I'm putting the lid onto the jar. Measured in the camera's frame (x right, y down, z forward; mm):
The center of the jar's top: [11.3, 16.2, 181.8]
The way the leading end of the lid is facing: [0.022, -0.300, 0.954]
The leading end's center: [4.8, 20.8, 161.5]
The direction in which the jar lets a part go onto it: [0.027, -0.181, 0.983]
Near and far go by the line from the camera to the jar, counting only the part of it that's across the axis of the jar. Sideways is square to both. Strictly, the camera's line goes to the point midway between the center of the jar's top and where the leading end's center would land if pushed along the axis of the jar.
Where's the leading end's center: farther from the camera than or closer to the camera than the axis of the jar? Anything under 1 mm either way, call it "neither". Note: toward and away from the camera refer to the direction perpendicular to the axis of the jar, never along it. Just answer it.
neither
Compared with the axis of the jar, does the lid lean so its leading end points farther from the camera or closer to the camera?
closer
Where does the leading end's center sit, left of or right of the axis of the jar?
left
